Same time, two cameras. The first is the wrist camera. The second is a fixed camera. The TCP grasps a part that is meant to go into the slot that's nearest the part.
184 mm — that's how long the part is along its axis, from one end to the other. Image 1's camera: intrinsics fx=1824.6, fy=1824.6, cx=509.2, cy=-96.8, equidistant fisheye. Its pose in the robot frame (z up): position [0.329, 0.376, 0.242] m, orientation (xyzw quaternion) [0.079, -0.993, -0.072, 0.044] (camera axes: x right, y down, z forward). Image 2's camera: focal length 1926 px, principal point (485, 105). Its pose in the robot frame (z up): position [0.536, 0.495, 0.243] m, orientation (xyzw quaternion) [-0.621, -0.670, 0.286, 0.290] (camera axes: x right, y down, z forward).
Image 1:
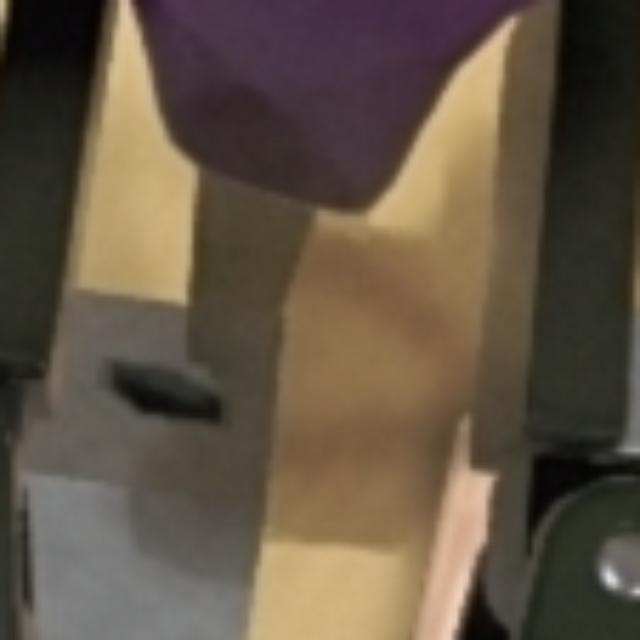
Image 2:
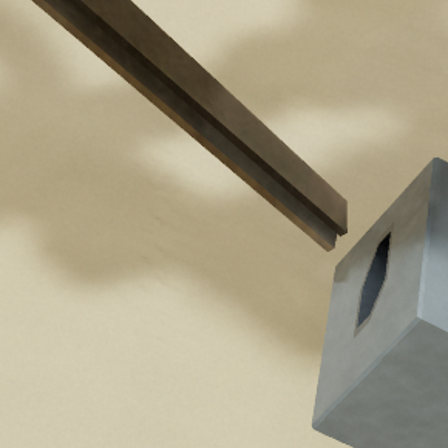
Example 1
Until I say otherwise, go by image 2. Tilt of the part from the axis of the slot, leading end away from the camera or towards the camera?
away
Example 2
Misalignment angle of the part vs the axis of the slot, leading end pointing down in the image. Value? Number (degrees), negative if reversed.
13
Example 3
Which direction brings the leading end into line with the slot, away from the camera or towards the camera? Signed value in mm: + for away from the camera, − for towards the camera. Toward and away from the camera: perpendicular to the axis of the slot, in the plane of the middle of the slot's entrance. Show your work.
Image 2: leading end at (341, 230), slot at (374, 279)
Image 1: leading end at (221, 370), slot at (165, 392)
Let g be the gap along the axis, d the offset away from image 2's camera, and s the offset downward in image 2
s ≈ -4.4 mm
In image 2 it looks 7.6 mm out along the axis: 0.95 g + 0.32 d = 7.6
In image 1 it looks 6.7 mm across the axis (right is positive): 0.78 d - 0.63 s = 6.7
Solving: g = 6.3 mm, d = 5.0 mm
Answer: -5.0
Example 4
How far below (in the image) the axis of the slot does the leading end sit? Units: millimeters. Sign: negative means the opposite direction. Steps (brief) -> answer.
Leading end at (341, 230), slot at (374, 279)
Gap along the axis ≈ 6.4 mm
Pushed straight in, it lands at (377, 247)
Its miss has a component of 29.5 px up in the image
Scale that way ≈ 6.67 px/mm
Offset = 29.5 / 6.67 = 4.4 mm
Answer: -4.4
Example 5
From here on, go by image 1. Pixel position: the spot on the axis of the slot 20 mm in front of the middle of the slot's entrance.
(171, 299)
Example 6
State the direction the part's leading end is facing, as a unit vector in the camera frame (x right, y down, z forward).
[-0.19, 0.53, 0.83]
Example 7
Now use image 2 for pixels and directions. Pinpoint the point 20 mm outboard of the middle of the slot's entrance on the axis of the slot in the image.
(257, 222)
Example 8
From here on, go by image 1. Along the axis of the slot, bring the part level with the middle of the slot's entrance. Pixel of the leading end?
(218, 398)
